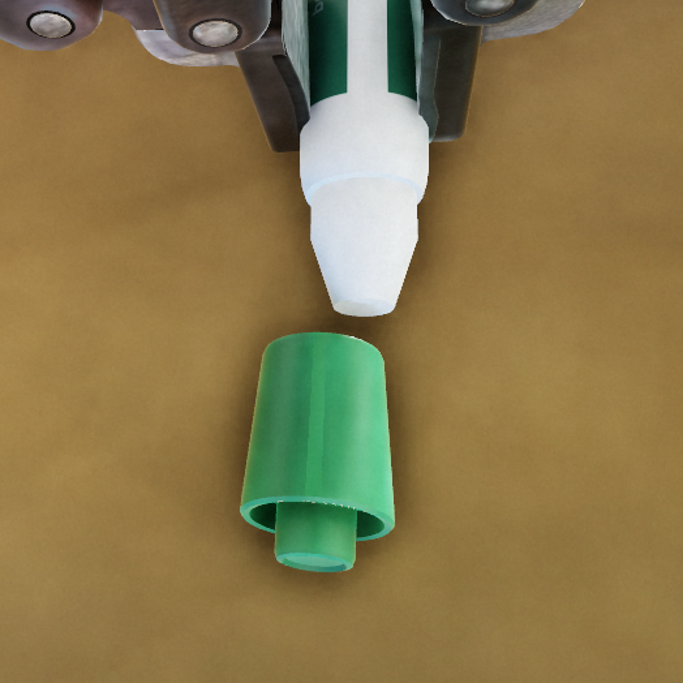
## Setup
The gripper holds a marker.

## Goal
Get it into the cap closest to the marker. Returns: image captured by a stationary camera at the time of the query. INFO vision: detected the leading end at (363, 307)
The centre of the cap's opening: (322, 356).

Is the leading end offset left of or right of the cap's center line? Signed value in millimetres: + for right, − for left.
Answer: +5.2
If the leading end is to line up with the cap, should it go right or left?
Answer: Left
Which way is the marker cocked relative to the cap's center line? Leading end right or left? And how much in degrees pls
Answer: Right, 1.4 degrees
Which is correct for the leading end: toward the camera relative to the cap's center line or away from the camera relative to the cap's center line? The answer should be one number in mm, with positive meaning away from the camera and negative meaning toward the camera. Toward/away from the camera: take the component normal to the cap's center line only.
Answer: -3.0
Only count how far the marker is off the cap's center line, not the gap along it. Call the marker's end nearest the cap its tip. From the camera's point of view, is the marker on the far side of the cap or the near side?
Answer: The near side
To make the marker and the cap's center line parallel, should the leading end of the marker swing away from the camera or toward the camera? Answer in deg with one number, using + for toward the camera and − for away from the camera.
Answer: +9.0
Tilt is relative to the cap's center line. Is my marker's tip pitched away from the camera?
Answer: Yes.
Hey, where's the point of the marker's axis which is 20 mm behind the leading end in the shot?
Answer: (363, 174)
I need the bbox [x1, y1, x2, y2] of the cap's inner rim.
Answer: [268, 334, 377, 377]
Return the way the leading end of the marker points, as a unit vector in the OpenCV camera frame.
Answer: [-0.09, 0.94, -0.32]
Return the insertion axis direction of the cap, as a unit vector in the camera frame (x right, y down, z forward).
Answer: [-0.14, 0.88, -0.46]
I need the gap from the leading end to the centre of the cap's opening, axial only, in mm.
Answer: 6.3 mm
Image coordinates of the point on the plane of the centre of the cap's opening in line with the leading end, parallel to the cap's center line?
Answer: (362, 349)
